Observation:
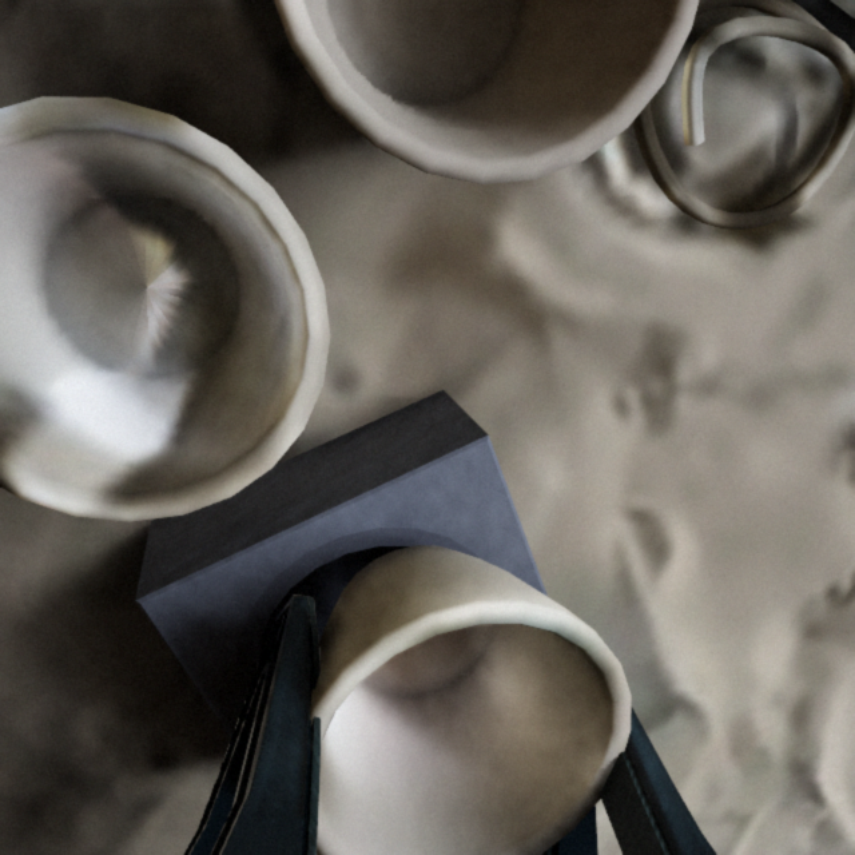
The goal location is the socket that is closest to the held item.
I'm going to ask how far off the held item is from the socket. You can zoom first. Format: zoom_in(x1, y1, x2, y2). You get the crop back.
zoom_in(120, 330, 630, 840)
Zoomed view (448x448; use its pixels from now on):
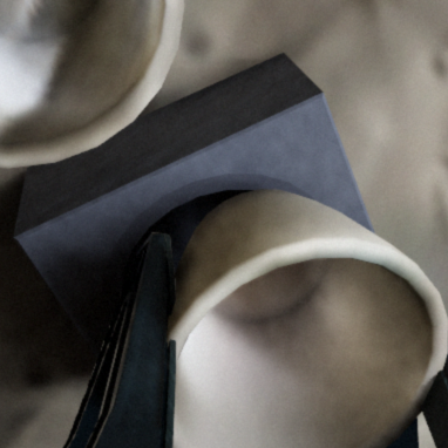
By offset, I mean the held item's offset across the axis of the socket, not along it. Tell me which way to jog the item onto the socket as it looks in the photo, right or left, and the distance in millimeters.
Left, 9 millimeters
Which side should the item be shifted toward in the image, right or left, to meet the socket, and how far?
Left, 9 mm
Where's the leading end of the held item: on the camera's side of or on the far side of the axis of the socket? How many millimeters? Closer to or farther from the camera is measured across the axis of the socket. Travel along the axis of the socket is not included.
6 mm to the camera's side
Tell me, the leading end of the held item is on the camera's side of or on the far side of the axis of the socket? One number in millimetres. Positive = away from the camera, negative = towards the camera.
-6
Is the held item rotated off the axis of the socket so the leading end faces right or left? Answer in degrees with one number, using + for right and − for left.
1
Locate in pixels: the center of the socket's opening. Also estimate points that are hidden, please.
(227, 282)
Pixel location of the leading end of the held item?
(256, 249)
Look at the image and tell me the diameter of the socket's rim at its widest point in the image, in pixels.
213
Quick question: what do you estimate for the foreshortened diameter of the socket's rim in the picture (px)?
169
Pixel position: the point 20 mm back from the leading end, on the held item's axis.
(279, 305)
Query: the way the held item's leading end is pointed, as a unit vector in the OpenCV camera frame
[-0.25, -0.33, 0.91]
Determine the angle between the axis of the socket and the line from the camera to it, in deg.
38
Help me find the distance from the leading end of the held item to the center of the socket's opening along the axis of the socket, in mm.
1
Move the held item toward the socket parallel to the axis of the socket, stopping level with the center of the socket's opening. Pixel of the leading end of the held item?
(255, 246)
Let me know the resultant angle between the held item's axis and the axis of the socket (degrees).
1
